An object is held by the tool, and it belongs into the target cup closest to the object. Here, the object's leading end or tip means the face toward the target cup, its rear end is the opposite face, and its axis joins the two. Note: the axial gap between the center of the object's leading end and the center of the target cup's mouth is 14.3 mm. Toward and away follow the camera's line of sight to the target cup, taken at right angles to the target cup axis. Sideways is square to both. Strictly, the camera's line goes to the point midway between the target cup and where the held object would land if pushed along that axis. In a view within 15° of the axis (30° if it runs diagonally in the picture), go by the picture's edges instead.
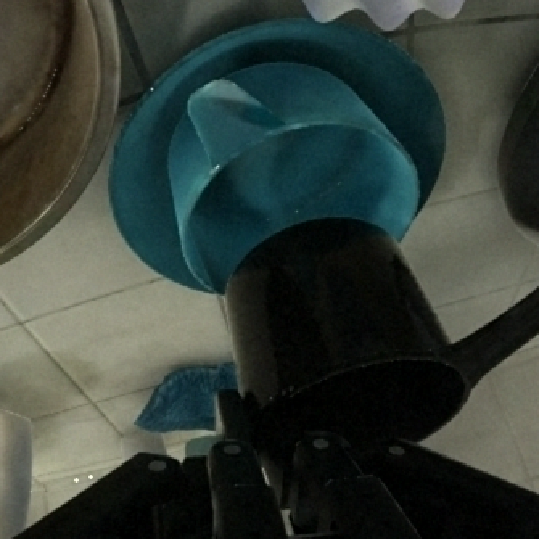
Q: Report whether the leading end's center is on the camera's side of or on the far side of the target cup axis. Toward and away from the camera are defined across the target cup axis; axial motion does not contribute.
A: Far side
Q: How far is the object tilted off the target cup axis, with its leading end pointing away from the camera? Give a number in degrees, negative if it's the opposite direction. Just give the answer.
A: +3.8
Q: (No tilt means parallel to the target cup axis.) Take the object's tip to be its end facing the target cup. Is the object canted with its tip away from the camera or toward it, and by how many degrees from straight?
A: Tip away from the camera, 3.8°
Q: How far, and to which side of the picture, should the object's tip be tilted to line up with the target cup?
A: 1.7° to the left
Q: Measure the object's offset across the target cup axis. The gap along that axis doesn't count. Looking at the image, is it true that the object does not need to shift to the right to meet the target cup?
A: No
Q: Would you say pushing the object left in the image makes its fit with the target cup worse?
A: Yes
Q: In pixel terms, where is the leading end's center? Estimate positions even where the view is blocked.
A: (314,282)
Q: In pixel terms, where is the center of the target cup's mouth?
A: (306,226)
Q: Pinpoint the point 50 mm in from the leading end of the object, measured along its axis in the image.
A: (352,396)
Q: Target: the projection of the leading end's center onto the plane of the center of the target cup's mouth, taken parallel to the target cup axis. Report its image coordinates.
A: (303,254)
